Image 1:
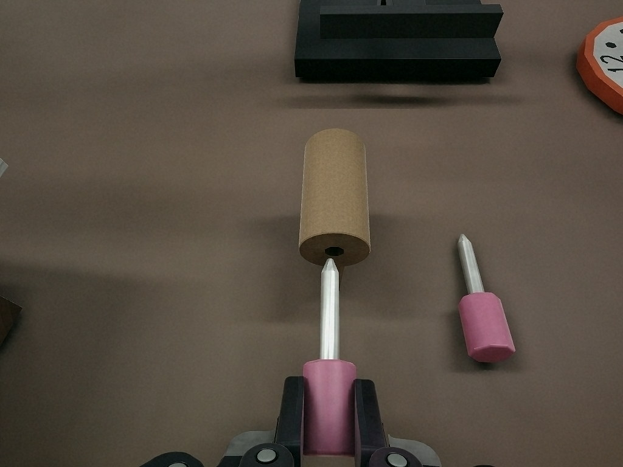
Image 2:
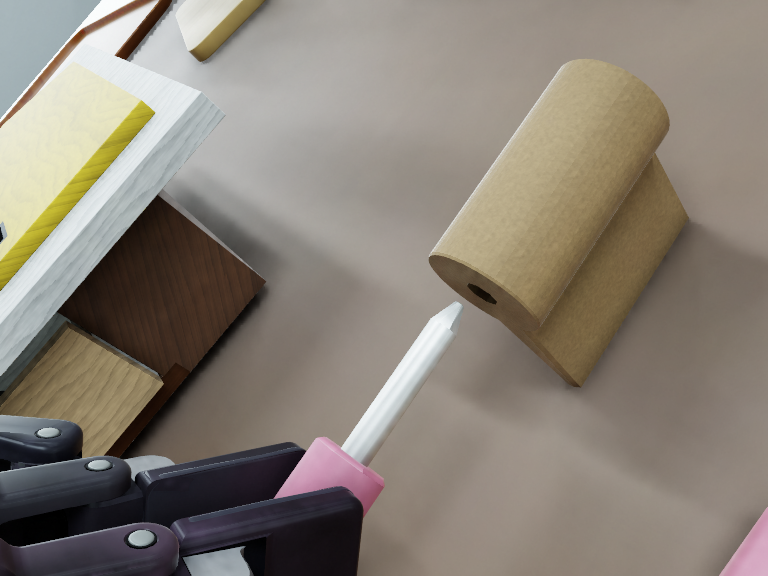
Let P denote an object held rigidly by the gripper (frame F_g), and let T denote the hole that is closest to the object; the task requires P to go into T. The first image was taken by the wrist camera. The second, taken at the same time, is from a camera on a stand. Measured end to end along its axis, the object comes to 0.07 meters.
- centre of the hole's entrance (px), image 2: (481, 293)
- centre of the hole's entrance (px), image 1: (334, 251)
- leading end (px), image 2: (460, 303)
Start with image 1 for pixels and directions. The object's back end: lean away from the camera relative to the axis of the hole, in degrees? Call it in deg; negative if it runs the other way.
-1
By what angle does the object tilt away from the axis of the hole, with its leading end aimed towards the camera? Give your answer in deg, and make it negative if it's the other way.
-1
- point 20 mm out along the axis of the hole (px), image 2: (433, 364)
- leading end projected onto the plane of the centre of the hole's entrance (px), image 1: (330, 248)
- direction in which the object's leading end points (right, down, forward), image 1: [0.03, -0.85, 0.53]
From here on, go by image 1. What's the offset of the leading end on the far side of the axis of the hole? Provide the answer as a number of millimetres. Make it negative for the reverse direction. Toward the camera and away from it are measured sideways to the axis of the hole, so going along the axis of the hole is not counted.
-2.2
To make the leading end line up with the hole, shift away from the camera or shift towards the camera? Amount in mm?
2.2 mm away
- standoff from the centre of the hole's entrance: 4.9 mm
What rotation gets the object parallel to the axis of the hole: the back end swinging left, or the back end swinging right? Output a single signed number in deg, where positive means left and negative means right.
0
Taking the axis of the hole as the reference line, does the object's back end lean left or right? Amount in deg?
0°
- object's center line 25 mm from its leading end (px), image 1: (329, 317)
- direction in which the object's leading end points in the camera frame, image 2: [0.57, -0.80, 0.17]
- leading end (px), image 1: (330, 259)
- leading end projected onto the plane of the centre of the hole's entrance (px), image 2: (471, 286)
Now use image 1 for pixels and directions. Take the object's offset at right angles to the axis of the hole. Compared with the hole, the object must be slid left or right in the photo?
Right
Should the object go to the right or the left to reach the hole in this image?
The right
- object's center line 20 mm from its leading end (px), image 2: (411, 375)
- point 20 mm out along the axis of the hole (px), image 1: (334, 295)
